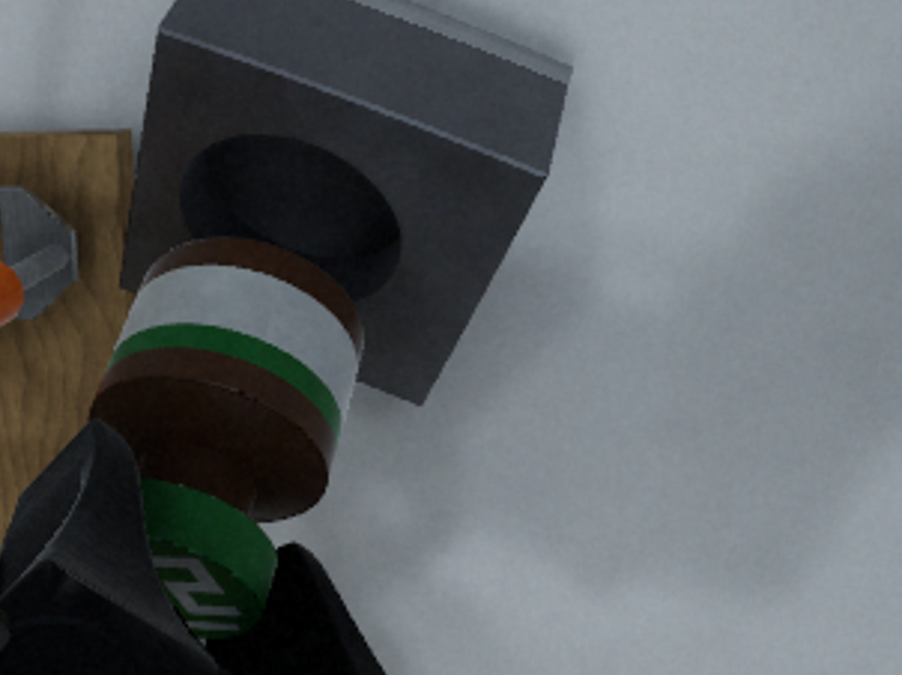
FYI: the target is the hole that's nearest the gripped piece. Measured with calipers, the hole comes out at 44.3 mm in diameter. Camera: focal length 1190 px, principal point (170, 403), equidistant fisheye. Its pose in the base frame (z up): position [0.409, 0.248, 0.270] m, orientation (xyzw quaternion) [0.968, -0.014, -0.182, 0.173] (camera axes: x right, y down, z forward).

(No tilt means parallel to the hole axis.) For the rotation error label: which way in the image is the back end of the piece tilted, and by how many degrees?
Right, 4°

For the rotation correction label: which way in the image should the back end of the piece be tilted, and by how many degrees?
Left, 4°

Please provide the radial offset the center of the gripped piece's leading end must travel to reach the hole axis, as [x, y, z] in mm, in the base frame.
[1.2, 3.4, 2.2]

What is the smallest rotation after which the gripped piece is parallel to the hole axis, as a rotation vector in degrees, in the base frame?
[-1, -3, -2]

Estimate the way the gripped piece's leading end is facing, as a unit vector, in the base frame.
[0.05, 0.53, -0.85]

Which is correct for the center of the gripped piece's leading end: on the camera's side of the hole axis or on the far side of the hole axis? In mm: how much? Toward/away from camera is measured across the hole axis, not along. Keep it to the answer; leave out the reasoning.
4.1 mm to the far side

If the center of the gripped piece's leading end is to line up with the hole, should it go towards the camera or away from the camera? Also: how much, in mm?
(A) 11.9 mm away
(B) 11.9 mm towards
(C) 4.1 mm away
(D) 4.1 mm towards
D

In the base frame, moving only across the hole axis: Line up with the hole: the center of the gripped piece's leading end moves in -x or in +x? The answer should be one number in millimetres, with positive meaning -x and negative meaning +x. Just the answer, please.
-1.2

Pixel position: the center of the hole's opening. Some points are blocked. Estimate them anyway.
(288, 225)

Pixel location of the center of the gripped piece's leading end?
(253, 313)

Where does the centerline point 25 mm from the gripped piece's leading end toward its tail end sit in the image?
(217, 422)

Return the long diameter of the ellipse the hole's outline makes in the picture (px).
233

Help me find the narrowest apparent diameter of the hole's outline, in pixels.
156

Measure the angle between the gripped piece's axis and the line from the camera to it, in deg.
52

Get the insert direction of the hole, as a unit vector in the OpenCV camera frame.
[0.36, -0.77, 0.53]

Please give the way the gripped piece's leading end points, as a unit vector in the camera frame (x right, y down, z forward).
[0.29, -0.79, 0.55]

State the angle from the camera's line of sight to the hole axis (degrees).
48

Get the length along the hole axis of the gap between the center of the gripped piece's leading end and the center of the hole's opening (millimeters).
19.8

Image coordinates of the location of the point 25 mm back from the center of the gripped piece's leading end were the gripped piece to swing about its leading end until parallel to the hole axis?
(206, 419)

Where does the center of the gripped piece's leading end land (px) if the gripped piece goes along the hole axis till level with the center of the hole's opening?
(286, 239)

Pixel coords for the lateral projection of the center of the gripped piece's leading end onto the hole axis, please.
(255, 299)
